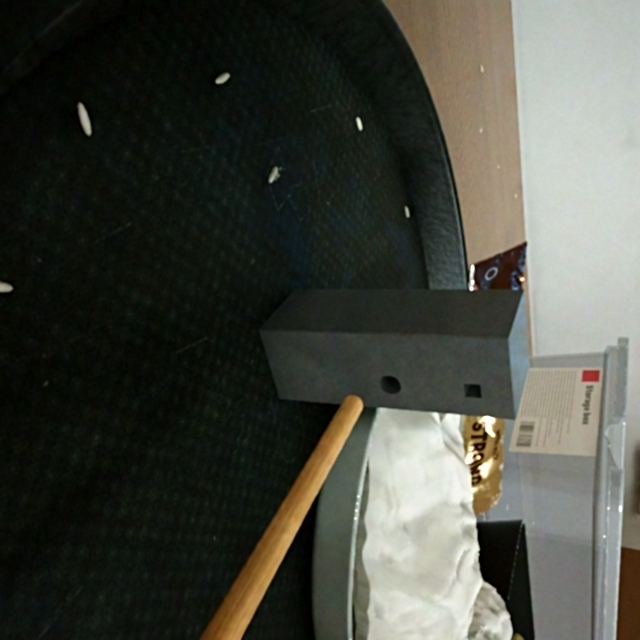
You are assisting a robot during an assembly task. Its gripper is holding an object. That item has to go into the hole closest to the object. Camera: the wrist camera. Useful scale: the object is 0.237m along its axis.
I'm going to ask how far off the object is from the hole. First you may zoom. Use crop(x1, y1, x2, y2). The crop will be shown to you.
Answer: crop(310, 370, 420, 480)
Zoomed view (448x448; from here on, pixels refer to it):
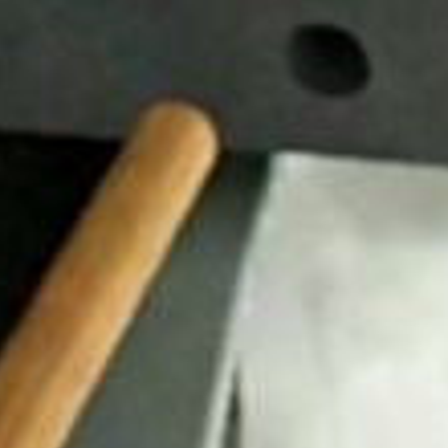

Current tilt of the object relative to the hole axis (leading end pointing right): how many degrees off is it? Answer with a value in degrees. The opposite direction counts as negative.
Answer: -0.5

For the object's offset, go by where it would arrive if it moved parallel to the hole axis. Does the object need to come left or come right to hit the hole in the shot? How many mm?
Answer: Right, 6.4 mm

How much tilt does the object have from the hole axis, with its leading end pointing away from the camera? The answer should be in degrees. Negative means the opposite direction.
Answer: -0.2

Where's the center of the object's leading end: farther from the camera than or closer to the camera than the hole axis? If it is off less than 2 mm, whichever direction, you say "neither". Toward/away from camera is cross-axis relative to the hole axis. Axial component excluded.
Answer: Farther

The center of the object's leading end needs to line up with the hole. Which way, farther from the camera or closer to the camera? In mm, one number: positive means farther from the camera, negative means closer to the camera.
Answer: -3.6

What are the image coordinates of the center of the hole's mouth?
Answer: [326, 60]

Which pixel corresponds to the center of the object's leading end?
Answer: [183, 126]

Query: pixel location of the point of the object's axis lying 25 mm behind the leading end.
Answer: [40, 377]

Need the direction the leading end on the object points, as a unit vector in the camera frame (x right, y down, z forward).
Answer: [0.39, -0.51, 0.76]

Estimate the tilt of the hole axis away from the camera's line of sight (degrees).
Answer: 41.5°

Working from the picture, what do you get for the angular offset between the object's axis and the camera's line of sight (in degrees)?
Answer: 44.5°

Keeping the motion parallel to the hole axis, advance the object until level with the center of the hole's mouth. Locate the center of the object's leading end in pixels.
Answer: [228, 49]

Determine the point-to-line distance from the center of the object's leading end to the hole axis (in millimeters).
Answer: 7.4 mm
